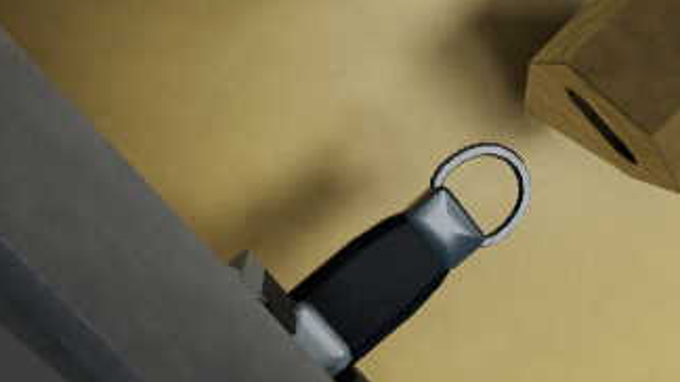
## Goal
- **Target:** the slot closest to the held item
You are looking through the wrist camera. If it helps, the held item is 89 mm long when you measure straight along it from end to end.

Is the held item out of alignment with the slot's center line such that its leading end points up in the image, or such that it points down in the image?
down

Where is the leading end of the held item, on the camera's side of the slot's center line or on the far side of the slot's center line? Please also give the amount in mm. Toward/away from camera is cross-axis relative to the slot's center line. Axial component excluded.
3 mm to the camera's side

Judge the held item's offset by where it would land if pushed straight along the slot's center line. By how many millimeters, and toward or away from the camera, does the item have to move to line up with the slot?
3 mm away from the camera.

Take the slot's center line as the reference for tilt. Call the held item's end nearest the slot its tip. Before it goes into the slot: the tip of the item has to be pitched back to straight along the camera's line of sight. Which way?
Toward the lens

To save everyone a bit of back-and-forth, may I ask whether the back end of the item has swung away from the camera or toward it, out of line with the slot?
Toward
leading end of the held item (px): (522, 159)
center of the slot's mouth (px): (601, 126)
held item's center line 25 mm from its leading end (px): (429, 238)
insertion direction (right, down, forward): [0.71, -0.70, -0.06]
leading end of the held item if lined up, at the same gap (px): (543, 182)
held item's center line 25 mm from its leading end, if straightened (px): (435, 245)
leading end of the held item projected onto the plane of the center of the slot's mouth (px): (580, 102)
